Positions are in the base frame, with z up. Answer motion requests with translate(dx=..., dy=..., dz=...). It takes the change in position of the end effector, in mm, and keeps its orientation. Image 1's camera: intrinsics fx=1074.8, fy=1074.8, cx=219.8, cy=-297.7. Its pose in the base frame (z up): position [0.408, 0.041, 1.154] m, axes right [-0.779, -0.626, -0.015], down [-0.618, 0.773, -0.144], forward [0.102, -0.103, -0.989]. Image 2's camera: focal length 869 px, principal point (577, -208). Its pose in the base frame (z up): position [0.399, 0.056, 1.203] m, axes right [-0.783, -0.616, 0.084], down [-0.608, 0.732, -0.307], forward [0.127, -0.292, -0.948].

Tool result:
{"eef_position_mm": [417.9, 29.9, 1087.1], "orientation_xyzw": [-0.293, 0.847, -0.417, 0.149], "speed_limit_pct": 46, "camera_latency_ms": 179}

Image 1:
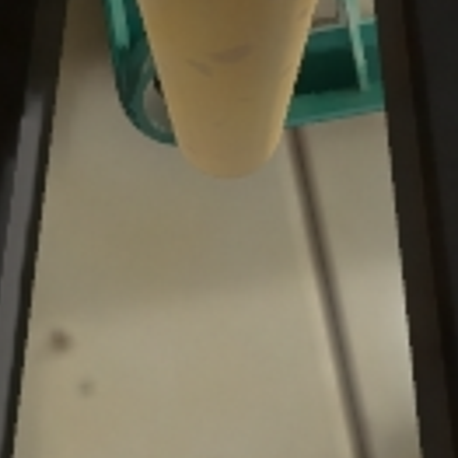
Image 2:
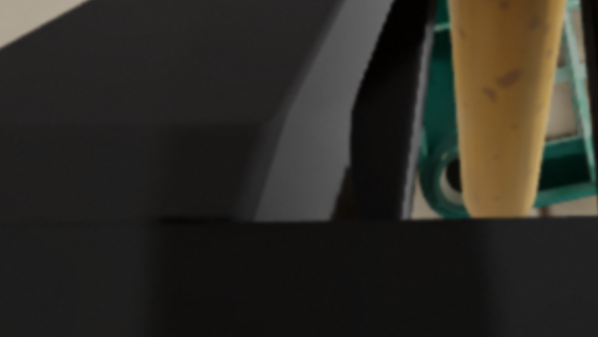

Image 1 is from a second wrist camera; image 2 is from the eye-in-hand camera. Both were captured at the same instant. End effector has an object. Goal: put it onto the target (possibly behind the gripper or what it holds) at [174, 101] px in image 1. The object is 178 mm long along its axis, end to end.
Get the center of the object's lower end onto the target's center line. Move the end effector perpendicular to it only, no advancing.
translate(dx=8.8, dy=5.5, dz=0.0)
